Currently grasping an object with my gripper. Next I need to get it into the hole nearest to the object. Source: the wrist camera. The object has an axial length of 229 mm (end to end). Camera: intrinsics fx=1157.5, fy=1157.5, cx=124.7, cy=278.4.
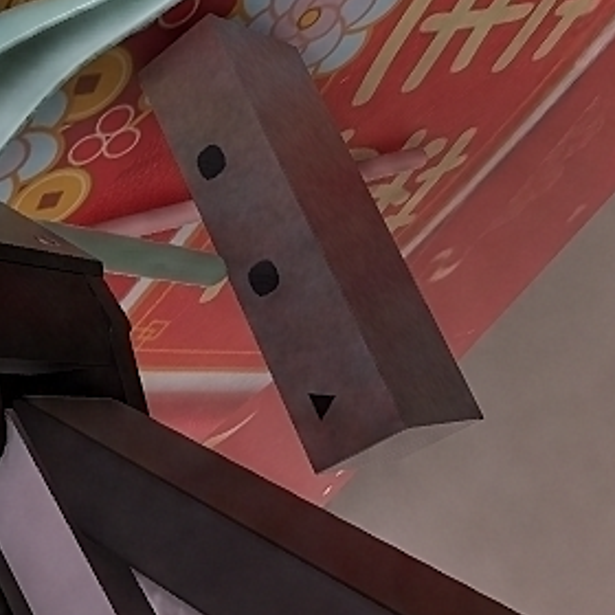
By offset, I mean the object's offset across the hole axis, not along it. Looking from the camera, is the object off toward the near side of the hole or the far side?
Far side

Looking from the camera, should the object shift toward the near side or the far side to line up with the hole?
Near side

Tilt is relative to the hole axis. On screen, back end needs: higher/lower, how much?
Lower, 3°

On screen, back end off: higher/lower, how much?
Higher, 3°

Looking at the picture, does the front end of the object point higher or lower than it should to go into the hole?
lower
